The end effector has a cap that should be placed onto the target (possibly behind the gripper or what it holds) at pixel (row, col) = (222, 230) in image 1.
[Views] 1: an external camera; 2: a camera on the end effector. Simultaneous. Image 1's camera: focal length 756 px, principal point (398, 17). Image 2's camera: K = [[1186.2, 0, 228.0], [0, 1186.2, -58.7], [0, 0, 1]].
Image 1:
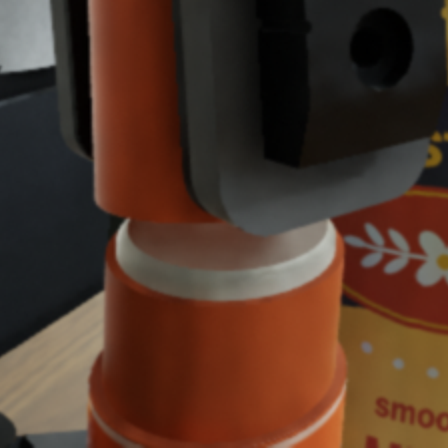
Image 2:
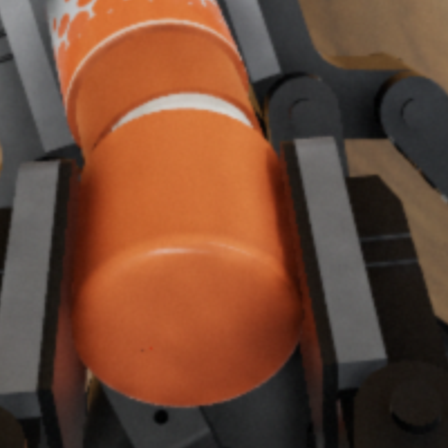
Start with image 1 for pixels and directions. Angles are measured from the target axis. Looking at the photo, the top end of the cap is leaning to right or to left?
left
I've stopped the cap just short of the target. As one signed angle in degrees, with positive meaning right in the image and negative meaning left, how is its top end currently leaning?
-5°
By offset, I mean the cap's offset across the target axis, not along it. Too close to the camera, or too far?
Too far.
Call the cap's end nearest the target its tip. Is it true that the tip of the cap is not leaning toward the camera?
No
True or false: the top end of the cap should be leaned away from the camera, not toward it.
False
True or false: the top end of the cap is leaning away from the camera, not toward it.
True
